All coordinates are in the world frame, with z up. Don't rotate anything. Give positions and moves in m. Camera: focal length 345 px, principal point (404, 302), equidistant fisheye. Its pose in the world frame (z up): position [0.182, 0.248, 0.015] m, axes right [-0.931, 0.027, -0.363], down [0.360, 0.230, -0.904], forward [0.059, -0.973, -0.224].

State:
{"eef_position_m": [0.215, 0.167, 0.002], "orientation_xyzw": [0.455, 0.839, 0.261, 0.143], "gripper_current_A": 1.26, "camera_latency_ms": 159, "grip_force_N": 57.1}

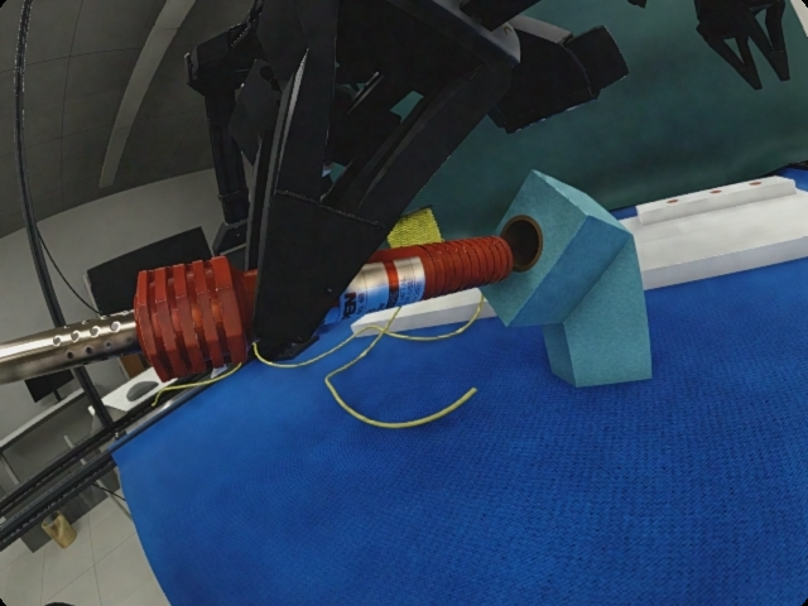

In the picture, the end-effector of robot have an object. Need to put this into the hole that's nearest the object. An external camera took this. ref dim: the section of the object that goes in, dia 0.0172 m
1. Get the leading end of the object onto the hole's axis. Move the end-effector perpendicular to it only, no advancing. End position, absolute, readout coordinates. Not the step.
[0.210, 0.169, 0.008]
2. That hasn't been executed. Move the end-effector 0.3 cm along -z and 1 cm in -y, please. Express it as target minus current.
[0.000, -0.010, -0.003]
